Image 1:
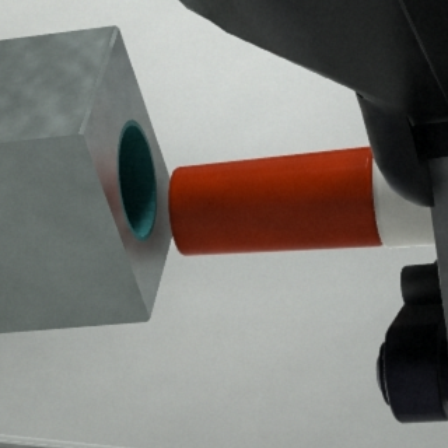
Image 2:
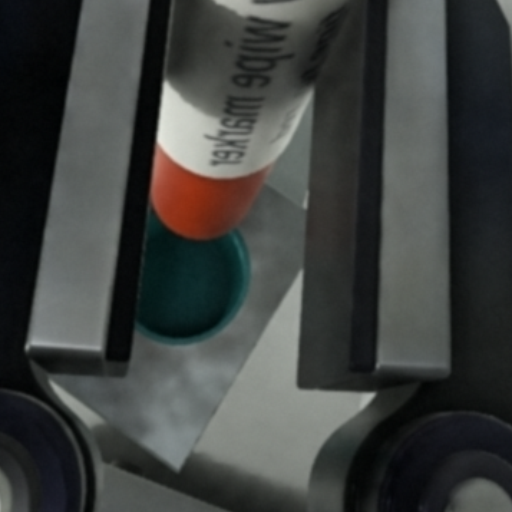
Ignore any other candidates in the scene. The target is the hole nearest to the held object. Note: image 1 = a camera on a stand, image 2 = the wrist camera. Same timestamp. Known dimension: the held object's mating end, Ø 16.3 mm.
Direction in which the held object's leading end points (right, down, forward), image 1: [-0.96, 0.09, 0.27]
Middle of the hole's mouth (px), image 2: [182, 270]
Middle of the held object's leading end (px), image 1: [178, 211]
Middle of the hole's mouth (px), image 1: [137, 180]

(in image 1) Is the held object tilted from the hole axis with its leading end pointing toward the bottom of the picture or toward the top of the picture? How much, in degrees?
Up, 1 degree

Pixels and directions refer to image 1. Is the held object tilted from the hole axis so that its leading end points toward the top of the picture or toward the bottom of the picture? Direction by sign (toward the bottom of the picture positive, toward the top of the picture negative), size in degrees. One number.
-1
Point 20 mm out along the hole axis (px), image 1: [252, 168]
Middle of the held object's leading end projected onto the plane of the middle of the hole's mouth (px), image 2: [200, 193]
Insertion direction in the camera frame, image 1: [-0.94, 0.10, 0.32]

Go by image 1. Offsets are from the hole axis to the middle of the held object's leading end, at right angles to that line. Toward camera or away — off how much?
10 mm away from the camera.

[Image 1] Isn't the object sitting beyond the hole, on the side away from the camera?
Yes
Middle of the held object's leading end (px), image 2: [202, 188]
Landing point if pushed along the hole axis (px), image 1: [159, 213]

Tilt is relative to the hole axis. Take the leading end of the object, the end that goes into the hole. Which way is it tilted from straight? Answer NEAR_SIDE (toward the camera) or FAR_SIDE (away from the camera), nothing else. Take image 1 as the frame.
NEAR_SIDE

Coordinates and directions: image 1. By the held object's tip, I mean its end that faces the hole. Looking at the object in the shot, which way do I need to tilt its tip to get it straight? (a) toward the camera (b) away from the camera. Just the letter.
b
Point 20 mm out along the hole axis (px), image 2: [190, 249]
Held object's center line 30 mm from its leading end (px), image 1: [351, 198]
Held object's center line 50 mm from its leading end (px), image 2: [236, 56]
